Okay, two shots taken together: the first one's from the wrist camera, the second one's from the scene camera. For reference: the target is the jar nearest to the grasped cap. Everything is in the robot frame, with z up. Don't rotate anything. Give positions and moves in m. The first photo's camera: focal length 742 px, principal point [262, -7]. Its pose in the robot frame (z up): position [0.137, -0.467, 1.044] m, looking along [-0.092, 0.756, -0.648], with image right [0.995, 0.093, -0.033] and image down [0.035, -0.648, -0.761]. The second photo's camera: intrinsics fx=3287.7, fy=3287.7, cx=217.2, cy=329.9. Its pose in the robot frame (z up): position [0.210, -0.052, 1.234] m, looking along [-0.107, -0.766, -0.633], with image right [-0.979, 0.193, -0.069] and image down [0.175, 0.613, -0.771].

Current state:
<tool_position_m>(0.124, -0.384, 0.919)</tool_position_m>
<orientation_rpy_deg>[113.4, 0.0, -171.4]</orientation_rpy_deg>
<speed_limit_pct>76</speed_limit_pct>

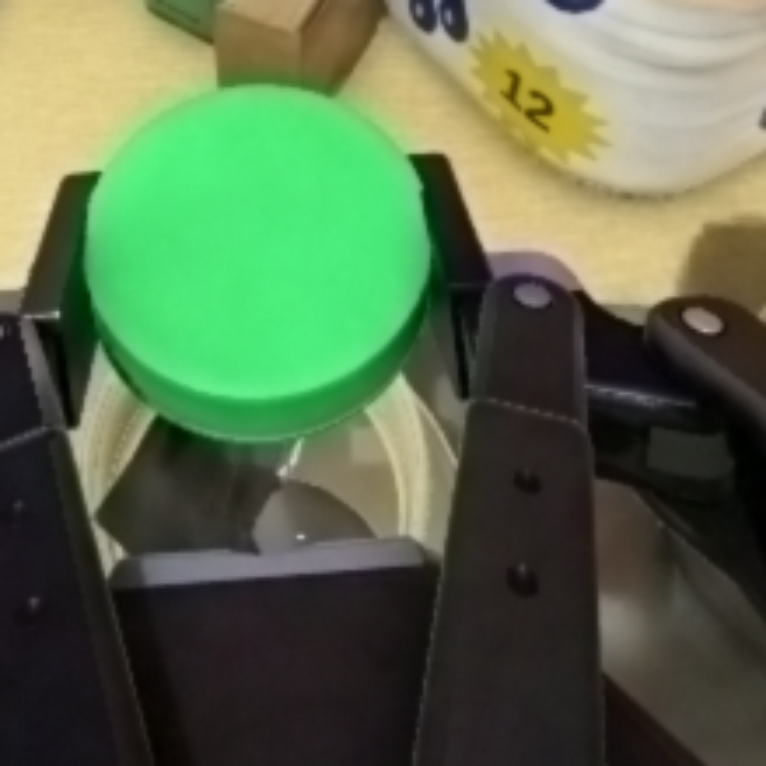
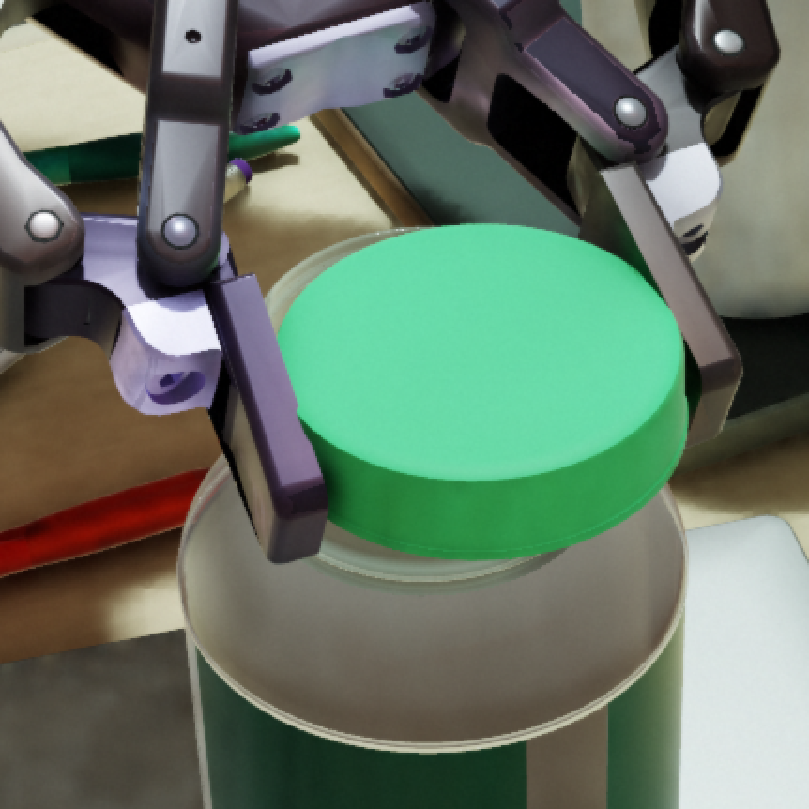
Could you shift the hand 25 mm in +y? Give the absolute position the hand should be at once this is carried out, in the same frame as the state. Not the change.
(0.124, -0.359, 0.919)
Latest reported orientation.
[113.4, 0.0, -171.4]
